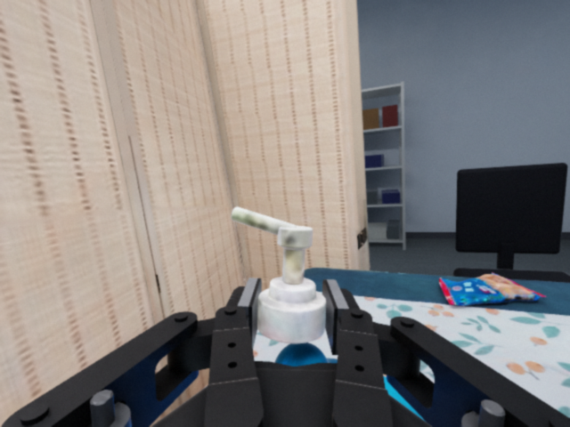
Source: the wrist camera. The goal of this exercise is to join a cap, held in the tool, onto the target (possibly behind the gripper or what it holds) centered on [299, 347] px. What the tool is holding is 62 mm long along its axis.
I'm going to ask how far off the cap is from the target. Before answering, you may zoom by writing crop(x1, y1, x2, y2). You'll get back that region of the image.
crop(230, 250, 370, 390)
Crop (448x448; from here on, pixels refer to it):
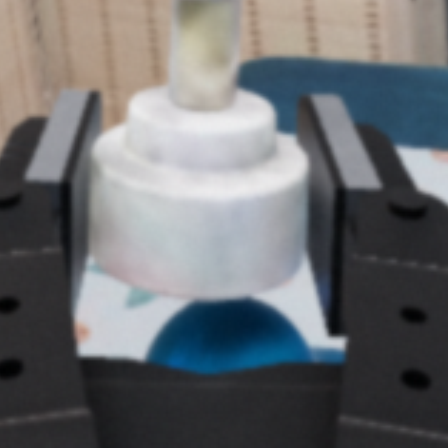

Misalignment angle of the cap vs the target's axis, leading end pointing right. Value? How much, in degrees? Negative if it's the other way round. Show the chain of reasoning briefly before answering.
Leading end at (195, 246)
30 mm back along its center line: (204, 67)
If it were straight, that would be at (179, 75)
The difference has a component of 25.1 px right
At about 6.18 px/mm, that's 25.1 / 6.18 = 4.1 mm
Its top leans asin(4.1 / 30) = 8° that way, so its leading end points left
=> -8

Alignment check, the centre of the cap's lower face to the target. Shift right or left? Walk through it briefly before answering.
Leading end at (195, 246), target at (223, 313)
Gap along the axis ≈ 8.6 mm
Pushed straight on, it lands at (199, 292)
Its miss has a component of 21.8 px left
Scale that way ≈ 6.09 px/mm
Offset = 21.8 / 6.09 = 3.6 mm
=> right

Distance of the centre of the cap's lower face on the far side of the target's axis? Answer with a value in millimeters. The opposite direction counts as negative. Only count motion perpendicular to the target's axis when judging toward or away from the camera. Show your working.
Leading end at (195, 246), target at (223, 313)
Gap along the axis ≈ 8.6 mm
Pushed straight on, it lands at (199, 292)
Its miss has a component of 22.6 px away from the camera
Scale that way ≈ 3.91 px/mm
Offset = 22.6 / 3.91 = 5.8 mm
=> +5.8

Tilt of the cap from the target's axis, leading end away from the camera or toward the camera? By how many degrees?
toward, 7°

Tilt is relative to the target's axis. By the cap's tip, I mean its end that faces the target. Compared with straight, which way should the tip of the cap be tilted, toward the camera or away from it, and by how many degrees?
Away from the camera, 7°

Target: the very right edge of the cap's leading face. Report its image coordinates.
(304, 250)

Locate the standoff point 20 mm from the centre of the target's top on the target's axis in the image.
(213, 199)

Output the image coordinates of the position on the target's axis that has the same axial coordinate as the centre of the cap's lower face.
(219, 265)
